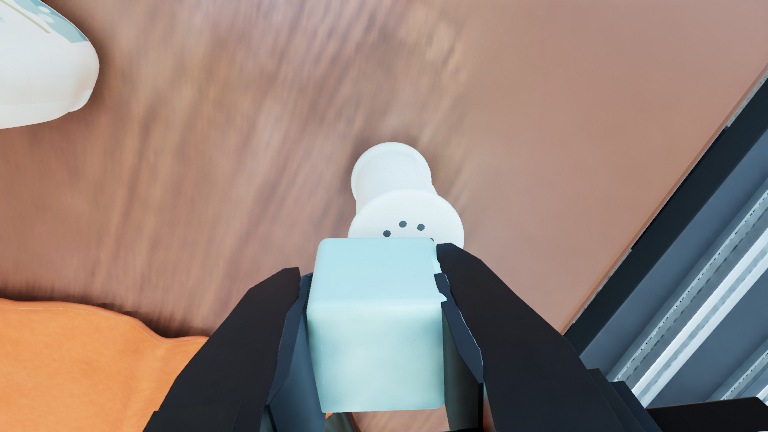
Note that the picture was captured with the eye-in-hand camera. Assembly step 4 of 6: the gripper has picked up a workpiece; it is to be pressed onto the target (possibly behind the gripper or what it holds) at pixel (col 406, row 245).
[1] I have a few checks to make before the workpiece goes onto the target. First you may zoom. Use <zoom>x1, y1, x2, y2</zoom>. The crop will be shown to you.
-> <zoom>240, 110, 550, 420</zoom>
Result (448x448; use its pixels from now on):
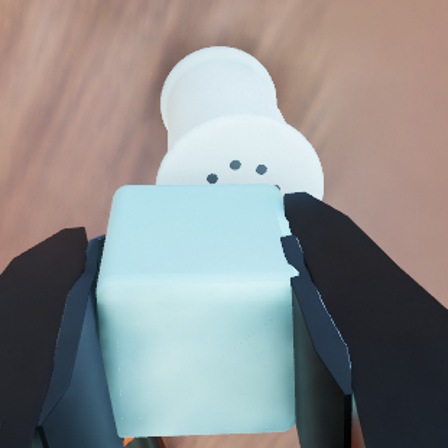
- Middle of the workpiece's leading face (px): (196, 249)
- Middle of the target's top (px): (240, 195)
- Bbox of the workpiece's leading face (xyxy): [114, 179, 280, 312]
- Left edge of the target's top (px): (155, 209)
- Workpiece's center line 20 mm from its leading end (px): (203, 339)
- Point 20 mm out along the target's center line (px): (256, 263)
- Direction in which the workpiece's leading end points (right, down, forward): [-0.06, -0.43, 0.90]
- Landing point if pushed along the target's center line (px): (194, 215)
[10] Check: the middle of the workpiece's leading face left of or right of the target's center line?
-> Left
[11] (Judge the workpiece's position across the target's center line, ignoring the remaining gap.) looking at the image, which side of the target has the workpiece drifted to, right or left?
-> left
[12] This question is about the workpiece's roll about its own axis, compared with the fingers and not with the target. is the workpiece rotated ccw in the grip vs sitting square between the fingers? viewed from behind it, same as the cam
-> no
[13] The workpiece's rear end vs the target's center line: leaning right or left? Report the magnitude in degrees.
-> Left, 1°
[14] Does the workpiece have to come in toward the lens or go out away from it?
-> in
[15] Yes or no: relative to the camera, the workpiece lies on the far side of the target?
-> Yes
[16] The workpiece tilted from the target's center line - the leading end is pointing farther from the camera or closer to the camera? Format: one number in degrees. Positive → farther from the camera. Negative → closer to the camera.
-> -1
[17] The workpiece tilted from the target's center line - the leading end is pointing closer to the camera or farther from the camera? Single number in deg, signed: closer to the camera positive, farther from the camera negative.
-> 1
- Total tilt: 1°
